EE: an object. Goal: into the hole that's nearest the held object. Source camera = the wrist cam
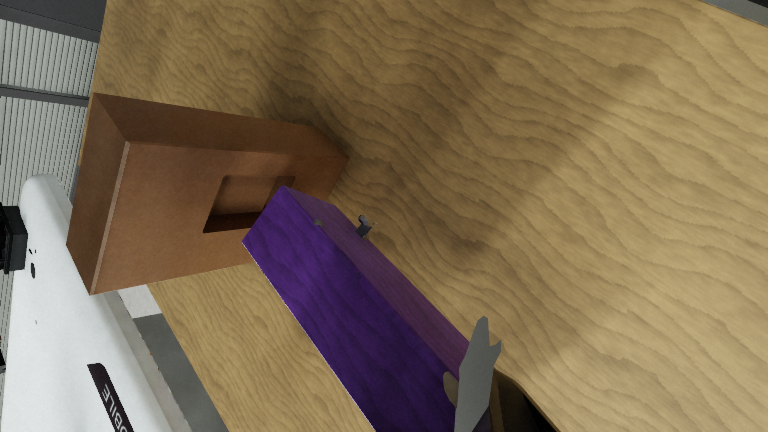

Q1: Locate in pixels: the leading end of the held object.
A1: [291, 221]

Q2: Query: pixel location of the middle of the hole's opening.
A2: [251, 203]

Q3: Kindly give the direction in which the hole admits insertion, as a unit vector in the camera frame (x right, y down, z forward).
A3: [-0.65, -0.64, 0.41]

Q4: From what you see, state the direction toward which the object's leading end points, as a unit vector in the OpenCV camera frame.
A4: [-0.63, -0.59, 0.51]

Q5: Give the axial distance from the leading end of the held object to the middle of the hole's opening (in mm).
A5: 19.9

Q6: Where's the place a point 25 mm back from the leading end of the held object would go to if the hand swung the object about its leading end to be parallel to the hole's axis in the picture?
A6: [326, 263]

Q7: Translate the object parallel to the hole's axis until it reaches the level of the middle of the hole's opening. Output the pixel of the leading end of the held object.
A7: [266, 192]

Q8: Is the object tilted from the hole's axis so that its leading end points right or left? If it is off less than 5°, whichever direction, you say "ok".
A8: ok

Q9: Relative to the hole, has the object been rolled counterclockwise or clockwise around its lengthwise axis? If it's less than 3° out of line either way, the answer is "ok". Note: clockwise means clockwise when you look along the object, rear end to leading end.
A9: clockwise

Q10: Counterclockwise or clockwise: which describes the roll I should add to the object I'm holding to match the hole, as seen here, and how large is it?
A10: Counterclockwise, 16°.

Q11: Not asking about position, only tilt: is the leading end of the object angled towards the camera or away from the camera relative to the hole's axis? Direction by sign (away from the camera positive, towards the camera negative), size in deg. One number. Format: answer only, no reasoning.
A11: 6

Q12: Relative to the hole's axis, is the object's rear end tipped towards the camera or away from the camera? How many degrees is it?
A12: 6° towards
